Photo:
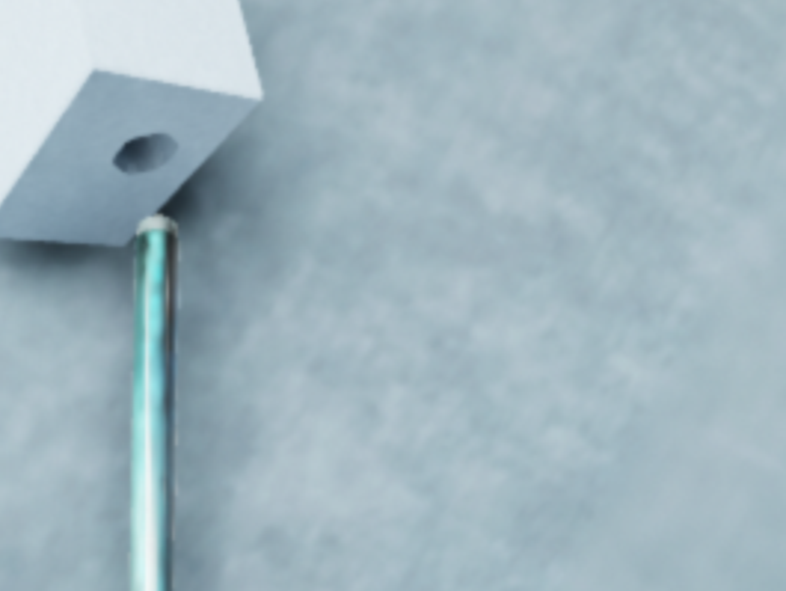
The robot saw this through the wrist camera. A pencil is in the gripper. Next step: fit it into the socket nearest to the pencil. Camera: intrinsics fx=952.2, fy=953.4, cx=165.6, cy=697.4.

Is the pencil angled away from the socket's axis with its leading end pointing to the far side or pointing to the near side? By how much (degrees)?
3° to the far side

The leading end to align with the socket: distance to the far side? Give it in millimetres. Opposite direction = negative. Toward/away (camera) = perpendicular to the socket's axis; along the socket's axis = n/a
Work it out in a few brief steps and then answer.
Leading end at (157, 222), socket at (145, 154)
Gap along the axis ≈ 8.5 mm
Pushed straight in, it lands at (144, 173)
Its miss has a component of 18.4 px to the far side
Scale that way ≈ 3.3 px/mm
Offset = 18.4 / 3.3 = 5.6 mm
Final answer: -5.6

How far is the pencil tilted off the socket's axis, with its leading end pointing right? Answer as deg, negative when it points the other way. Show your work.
Leading end at (157, 222)
50 mm back along its center line: (152, 521)
If it were straight, that would be at (233, 512)
The difference has a component of 79.3 px left
At about 6.0 px/mm, that's 79.3 / 6.0 = 13.2 mm
Its tail end leans asin(13.2 / 50) = 15° that way, so its leading end points right
Final answer: 15

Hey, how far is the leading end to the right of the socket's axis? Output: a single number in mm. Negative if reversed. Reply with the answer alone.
-0.9
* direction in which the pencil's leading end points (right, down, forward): [0.02, -1.00, 0.01]
